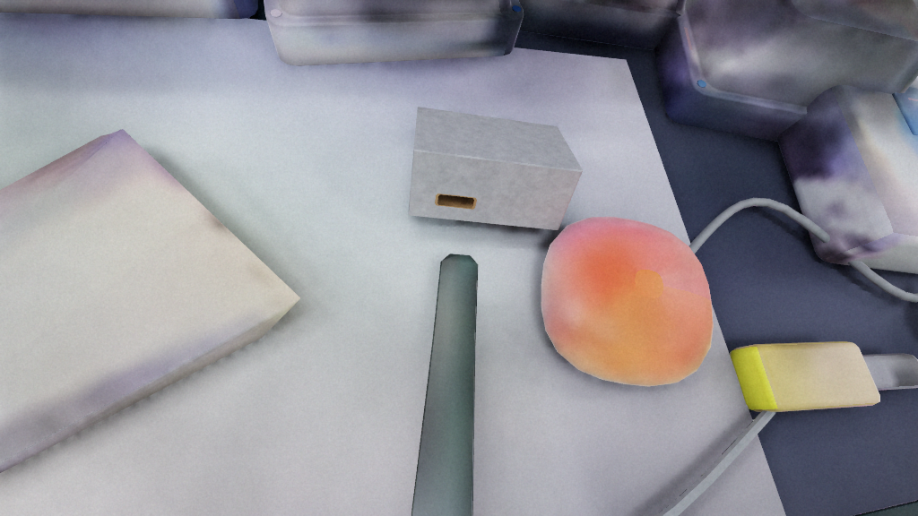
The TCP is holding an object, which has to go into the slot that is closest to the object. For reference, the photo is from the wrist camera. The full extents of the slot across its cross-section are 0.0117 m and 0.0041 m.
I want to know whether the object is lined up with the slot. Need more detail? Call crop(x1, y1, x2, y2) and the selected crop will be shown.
crop(330, 120, 580, 370)
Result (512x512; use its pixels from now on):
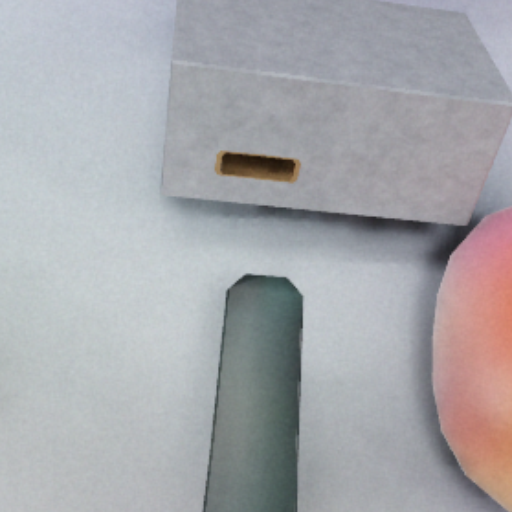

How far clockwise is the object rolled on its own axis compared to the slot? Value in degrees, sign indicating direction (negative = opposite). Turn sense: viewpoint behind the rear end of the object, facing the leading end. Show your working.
Across its leading end, its midline runs from [234, 277] to [297, 282]
Matched to the slot, that would run from [234, 275] to [296, 284]
So it's rolled about 5° anticlockwise
Final answer: -5

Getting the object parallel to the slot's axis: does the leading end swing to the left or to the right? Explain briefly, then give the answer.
Leading end at [265, 280]
20 mm back along its center line: [256, 416]
If it were straight, that would be at [274, 396]
The difference has a component of 19.8 px to the left
At about 8.67 px/mm, that's 19.8 / 8.67 = 2.3 mm
Its rear end leans asin(2.3 / 20) = 7° that way, so its leading end points to the right
Final answer: left

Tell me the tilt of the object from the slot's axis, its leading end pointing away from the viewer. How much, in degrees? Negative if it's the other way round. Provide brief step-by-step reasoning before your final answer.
If it were straight, the object would be seen about 42° from end-on
It's seen about 53° from end-on
Its rear end leans 53 - 42 = 11° away from the viewer, so its leading end points toward the viewer
Final answer: -11

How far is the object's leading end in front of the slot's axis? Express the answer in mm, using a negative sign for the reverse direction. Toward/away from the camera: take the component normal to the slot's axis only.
0.3

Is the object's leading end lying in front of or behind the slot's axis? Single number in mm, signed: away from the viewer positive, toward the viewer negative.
-0.3
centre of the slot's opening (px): [257, 166]
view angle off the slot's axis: 33°
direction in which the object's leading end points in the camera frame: [0.06, -0.80, 0.59]

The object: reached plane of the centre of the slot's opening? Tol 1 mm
no
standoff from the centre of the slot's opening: 27.4 mm
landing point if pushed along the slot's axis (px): [257, 165]
